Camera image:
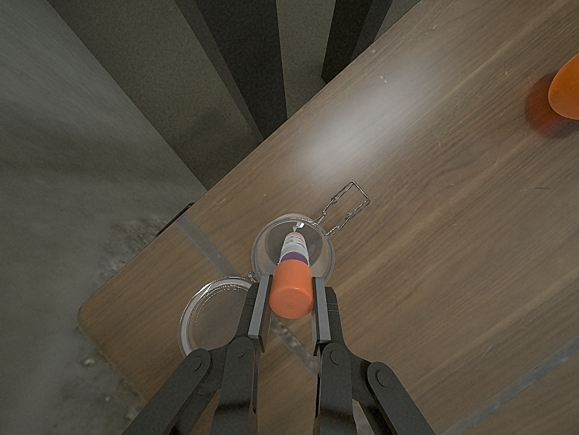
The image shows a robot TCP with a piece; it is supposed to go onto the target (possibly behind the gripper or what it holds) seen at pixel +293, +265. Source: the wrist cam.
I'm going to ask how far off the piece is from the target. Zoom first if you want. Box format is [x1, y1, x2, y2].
[250, 240, 350, 340]
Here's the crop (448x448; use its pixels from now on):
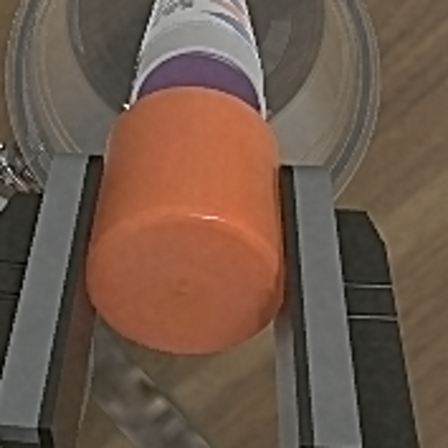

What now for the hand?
Swing the piece's tail end 22° towards the camera, pivoting on its leading end. Move the piece 1 mm right. Then guide it straight on.
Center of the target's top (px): x=197, y=115
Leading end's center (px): x=192, y=155
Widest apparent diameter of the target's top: 139 px
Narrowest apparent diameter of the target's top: 135 px
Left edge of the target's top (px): x=127, y=112
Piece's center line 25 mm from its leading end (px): x=184, y=291
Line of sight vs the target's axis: 19°
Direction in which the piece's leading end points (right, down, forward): [0.06, -0.43, 0.90]
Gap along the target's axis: 19 mm
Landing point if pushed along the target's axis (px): x=193, y=116
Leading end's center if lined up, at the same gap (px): x=196, y=155
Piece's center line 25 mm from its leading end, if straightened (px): x=188, y=229
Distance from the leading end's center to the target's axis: 1 mm
